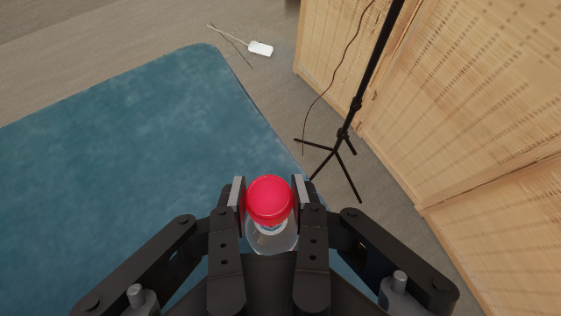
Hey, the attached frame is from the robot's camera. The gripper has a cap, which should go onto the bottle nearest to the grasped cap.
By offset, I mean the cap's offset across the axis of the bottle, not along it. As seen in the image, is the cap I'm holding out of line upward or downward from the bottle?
downward
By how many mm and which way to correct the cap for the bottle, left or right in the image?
1.4 mm left
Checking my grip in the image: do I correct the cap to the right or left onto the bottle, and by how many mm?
Left, 1.4 mm
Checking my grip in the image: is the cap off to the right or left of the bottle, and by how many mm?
Right, 1.4 mm
